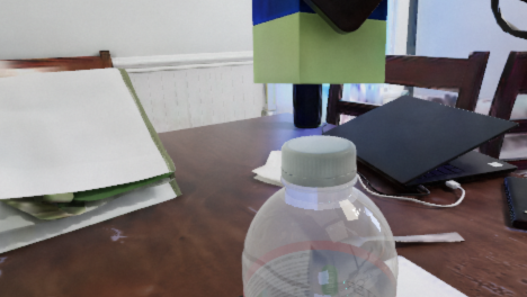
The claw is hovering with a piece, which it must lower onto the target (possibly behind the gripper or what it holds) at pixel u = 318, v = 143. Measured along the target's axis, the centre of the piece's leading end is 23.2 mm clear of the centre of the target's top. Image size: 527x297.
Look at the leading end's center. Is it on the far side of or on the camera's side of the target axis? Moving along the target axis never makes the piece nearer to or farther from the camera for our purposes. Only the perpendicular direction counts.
Camera's side

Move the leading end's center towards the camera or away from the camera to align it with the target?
Away

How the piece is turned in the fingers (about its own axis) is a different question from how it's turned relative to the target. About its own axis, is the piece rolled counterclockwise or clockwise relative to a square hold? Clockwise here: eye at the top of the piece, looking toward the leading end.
Counterclockwise

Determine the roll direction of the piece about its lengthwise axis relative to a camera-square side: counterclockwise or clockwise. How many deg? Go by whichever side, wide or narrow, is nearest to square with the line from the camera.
Counterclockwise, 32.4°

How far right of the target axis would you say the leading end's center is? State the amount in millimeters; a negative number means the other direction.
-0.6

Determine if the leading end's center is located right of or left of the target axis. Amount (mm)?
Left, 0.6 mm

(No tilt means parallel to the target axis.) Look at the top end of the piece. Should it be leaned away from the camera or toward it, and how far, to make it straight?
Toward the camera, 7.1 degrees

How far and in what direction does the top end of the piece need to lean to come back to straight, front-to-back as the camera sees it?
7.1° toward the camera

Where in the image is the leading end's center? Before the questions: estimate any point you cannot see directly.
(316, 83)

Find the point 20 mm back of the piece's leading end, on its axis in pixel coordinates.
(316, 20)

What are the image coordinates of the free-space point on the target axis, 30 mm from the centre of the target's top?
(317, 60)

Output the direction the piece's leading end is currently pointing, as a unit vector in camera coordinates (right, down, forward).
[0.00, 0.98, 0.19]

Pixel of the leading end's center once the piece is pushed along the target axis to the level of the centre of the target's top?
(316, 149)

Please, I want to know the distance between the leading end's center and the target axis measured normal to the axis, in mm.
7.7 mm

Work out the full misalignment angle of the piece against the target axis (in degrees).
7.1°
